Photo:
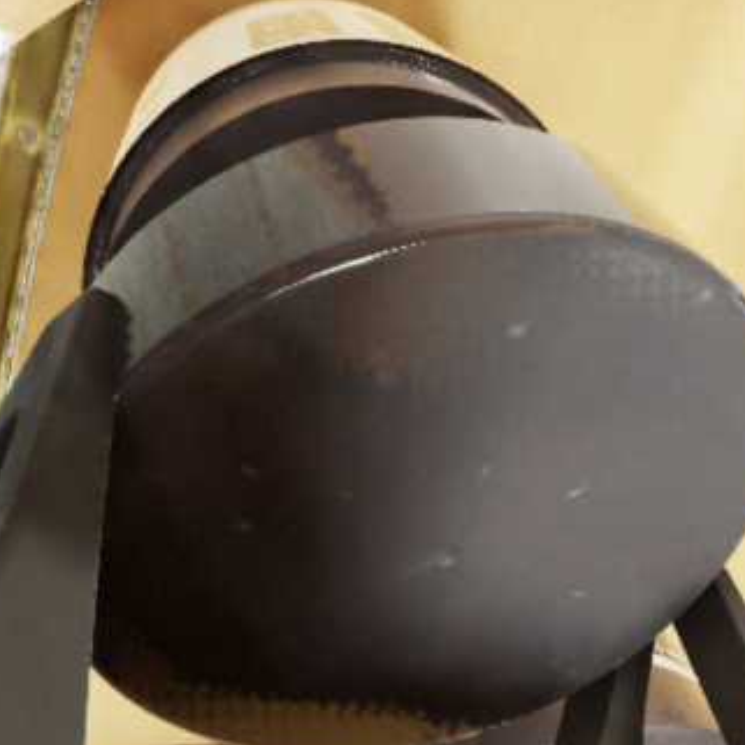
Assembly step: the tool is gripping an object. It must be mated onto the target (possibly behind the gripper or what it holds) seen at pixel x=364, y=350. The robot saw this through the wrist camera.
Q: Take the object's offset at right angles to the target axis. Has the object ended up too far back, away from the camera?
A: Yes

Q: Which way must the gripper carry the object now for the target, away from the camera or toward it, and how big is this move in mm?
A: Toward the camera, 1.2 mm.

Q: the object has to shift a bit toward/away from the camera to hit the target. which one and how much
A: toward, 1.2 mm

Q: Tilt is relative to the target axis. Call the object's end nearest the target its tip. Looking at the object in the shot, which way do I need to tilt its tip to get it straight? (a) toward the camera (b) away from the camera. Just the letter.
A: b

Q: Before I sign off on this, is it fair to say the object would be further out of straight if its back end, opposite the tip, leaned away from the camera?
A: Yes

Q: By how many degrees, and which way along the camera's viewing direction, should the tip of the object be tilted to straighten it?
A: 14° away from the camera
